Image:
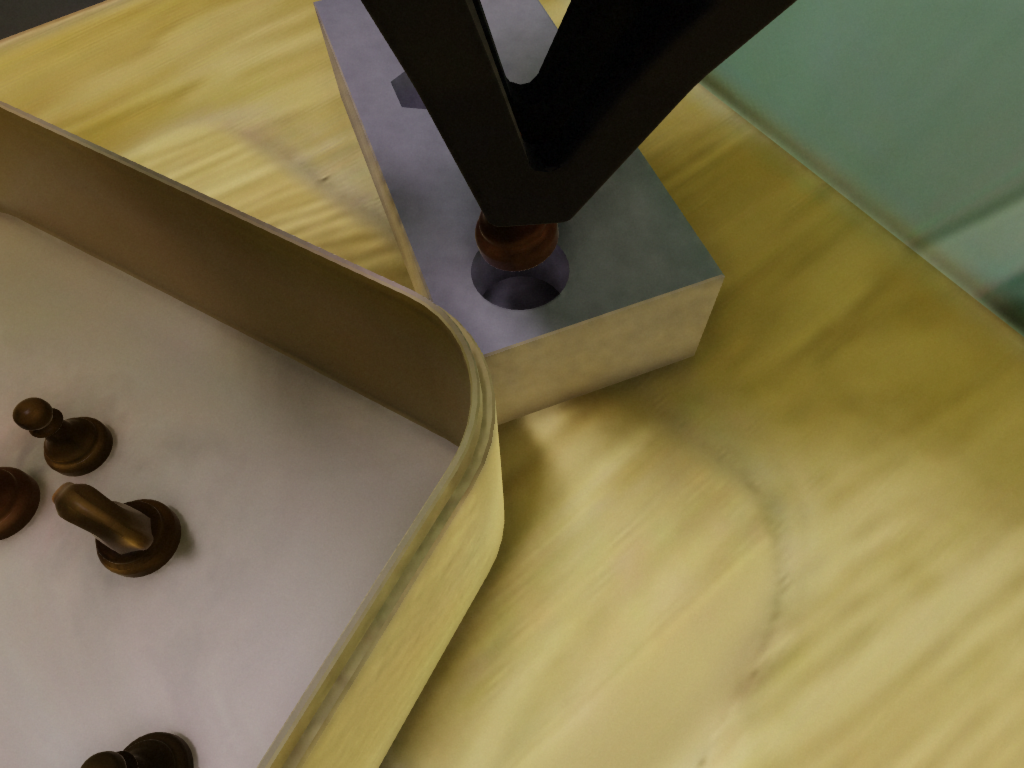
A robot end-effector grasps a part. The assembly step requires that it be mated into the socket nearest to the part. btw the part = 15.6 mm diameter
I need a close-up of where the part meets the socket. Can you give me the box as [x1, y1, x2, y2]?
[440, 190, 610, 360]
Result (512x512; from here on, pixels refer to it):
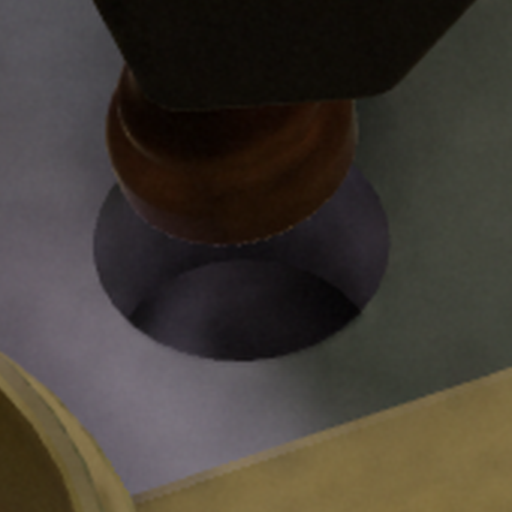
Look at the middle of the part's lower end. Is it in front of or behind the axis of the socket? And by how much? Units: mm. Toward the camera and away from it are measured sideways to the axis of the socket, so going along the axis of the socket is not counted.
1 mm behind
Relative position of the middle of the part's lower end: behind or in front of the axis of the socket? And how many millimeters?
1 mm behind
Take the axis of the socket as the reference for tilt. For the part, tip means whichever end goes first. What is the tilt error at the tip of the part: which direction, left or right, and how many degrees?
Right, 9.2°
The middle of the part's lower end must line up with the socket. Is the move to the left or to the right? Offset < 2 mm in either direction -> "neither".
neither
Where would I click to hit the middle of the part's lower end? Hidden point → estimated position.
(237, 149)
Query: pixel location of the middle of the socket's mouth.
(241, 239)
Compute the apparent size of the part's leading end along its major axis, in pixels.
247
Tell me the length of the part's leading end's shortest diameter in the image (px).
187
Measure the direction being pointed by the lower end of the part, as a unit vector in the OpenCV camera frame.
[0.19, 0.46, 0.87]
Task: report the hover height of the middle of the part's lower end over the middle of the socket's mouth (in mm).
8
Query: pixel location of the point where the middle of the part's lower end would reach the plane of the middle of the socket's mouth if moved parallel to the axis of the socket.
(240, 230)
